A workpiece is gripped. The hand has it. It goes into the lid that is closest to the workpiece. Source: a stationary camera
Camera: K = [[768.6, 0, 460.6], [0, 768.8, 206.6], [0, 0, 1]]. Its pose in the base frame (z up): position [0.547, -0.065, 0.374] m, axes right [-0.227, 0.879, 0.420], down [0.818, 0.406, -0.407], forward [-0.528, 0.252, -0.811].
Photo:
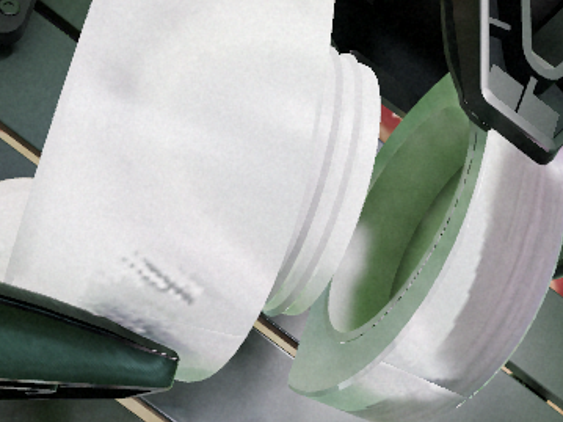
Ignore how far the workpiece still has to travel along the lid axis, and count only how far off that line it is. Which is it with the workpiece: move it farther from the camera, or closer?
Move it farther from the camera, 5.4 mm.

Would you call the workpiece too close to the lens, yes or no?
Yes

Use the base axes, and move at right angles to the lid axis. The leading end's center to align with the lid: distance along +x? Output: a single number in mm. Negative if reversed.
-4.1

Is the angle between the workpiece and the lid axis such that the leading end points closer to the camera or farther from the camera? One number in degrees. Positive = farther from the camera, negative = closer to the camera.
+4.8

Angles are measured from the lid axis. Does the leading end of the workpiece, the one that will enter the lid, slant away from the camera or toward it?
away

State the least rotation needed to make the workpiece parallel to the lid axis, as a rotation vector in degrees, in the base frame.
[-2, -2, -12]

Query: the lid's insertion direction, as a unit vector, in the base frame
[0.00, 0.99, -0.15]

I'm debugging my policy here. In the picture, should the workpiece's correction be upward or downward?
Upward

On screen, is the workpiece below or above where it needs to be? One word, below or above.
below

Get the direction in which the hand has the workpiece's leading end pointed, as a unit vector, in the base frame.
[-0.21, 0.97, -0.12]

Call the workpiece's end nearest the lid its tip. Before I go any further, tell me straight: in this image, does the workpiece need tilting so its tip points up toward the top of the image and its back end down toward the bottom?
No

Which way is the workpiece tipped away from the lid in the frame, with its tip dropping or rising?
rising
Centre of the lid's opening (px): (393, 214)
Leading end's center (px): (322, 188)
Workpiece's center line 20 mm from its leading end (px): (174, 143)
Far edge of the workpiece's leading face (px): (293, 173)
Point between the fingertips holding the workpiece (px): (195, 149)
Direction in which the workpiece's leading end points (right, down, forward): [0.85, 0.27, 0.45]
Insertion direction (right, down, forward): [0.81, 0.46, 0.37]
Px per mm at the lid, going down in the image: 6.6
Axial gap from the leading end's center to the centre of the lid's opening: 12.6 mm
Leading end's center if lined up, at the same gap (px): (320, 175)
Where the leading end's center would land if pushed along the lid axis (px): (398, 229)
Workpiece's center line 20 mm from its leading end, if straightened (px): (186, 114)
